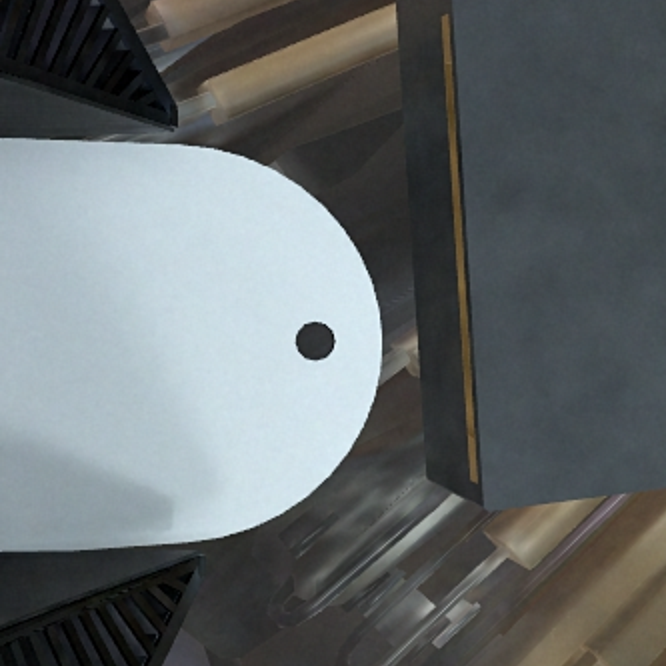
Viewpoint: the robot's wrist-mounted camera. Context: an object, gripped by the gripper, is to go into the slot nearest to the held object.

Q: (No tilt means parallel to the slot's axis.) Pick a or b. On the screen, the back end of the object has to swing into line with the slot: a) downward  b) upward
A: a
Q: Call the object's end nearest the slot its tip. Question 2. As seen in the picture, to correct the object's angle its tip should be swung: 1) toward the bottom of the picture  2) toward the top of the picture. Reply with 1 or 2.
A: 2
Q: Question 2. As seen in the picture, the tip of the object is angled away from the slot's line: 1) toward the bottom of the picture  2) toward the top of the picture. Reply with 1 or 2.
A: 1
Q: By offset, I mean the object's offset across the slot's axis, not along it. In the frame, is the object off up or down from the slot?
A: down
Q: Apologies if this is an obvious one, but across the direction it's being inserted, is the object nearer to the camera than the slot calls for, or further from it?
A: nearer
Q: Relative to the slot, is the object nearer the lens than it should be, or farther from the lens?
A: Nearer
